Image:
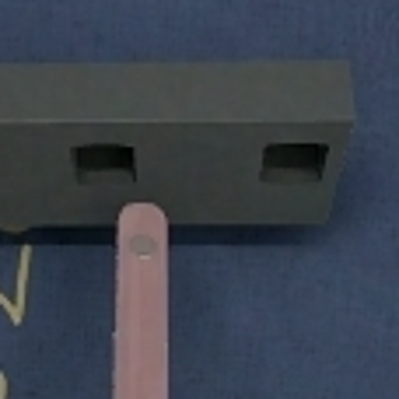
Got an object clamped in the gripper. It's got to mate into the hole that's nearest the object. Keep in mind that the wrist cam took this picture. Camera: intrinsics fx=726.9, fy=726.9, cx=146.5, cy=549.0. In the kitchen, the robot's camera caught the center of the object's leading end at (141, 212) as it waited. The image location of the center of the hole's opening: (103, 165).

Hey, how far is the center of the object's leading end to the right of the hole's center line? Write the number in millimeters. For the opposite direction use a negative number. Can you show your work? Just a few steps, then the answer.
Leading end at (141, 212), hole at (103, 165)
Gap along the axis ≈ 14.3 mm
Pushed straight in, it lands at (143, 167)
Its miss has a component of 39.3 px right
Scale that way ≈ 4.06 px/mm
Offset = 39.3 / 4.06 = 9.7 mm
Answer: 9.7
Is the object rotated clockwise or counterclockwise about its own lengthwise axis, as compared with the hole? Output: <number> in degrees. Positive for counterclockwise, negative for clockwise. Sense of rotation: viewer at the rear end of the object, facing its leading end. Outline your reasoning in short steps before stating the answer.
Across its leading end, its midline runs from (124, 211) to (158, 214)
Matched to the hole, that would run from (124, 213) to (159, 212)
So it's rolled about 7° clockwise
Answer: -7
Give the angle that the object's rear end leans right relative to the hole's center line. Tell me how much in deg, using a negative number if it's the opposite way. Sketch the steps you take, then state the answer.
Leading end at (141, 212)
30 mm back along its center line: (140, 319)
If it were straight, that would be at (139, 316)
The difference has a component of 1.5 px right
At about 4.41 px/mm, that's 1.5 / 4.41 = 0.3 mm
Its rear end leans asin(0.3 / 30) = 1° that way, so its leading end points left
Answer: 1
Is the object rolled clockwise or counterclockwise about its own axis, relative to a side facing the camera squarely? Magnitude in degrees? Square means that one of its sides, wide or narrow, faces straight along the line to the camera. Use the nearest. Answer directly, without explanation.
Clockwise, 4 deg
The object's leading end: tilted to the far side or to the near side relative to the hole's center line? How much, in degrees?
Near side, 2 deg
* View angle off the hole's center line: 42 deg
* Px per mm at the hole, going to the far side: 3.4
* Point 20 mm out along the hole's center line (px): (100, 229)
